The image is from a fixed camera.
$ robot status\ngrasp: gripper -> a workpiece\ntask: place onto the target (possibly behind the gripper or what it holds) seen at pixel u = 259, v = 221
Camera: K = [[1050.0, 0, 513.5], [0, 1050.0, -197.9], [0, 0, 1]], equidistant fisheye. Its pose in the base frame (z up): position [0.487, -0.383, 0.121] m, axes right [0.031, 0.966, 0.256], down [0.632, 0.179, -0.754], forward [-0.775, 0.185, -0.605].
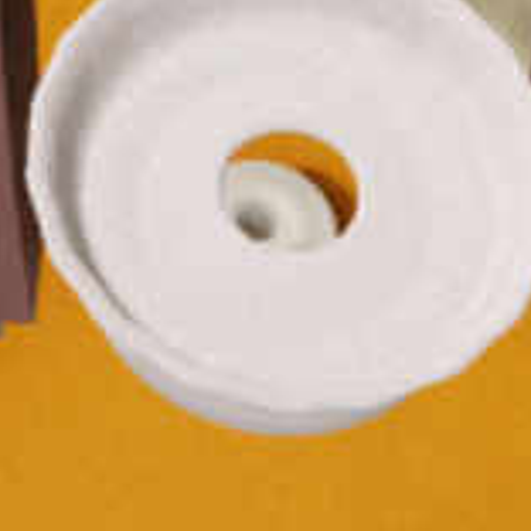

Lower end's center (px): [279, 245]
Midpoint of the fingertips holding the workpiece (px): [293, 258]
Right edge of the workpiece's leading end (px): [473, 276]
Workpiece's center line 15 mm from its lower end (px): [292, 184]
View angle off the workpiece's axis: 23°
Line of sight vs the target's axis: 27°
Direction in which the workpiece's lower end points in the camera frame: [-0.26, 0.72, 0.65]
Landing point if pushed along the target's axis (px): [278, 250]
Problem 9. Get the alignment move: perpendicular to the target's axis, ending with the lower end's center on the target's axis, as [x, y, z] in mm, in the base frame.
[-3.1, -2.3, 0.0]
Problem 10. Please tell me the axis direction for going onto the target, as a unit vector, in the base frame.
[0.00, 0.00, -1.00]
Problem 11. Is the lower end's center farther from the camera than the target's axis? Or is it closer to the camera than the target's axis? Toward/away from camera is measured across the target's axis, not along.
Closer
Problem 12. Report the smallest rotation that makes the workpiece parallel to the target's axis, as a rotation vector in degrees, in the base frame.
[0, -3, 0]
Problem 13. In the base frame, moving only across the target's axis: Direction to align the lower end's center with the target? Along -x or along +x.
-x
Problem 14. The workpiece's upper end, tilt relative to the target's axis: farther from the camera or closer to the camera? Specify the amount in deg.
3° closer
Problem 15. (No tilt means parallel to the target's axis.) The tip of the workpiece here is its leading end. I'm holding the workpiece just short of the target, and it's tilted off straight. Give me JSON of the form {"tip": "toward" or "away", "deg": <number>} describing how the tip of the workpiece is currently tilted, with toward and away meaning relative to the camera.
{"tip": "away", "deg": 3}
